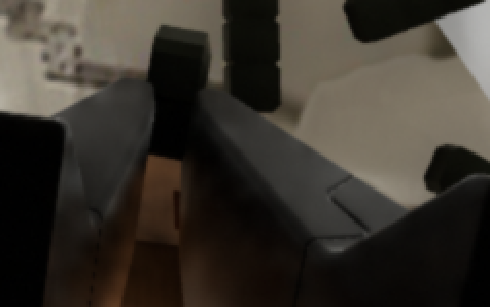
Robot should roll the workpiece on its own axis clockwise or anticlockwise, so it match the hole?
anticlockwise

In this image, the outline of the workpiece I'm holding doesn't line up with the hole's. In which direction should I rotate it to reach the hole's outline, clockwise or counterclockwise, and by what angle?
Counterclockwise, 8°.

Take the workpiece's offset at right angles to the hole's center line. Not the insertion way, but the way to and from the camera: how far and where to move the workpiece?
1.6 mm closer to the camera

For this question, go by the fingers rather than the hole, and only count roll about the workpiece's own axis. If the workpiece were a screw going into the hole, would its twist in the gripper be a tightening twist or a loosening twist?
It would be a tightening twist of 8 degrees.

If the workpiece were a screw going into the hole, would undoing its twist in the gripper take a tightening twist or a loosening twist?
It would take a loosening twist of 8 degrees.

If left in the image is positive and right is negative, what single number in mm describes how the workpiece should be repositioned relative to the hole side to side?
-6.8 mm

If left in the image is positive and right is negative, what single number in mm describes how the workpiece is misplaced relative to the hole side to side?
+6.8 mm

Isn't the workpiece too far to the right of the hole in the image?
No
